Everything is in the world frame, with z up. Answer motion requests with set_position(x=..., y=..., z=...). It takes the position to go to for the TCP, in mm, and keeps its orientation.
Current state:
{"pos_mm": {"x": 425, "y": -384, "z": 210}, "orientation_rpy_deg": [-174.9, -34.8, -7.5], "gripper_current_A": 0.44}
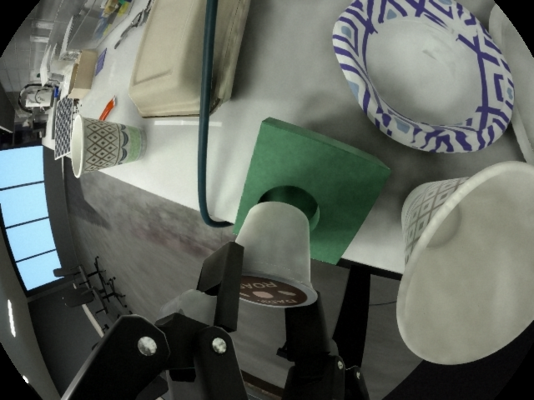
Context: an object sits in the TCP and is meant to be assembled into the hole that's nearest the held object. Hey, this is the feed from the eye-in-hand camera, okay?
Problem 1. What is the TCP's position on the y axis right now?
-384
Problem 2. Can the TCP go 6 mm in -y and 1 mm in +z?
set_position(x=425, y=-390, z=211)
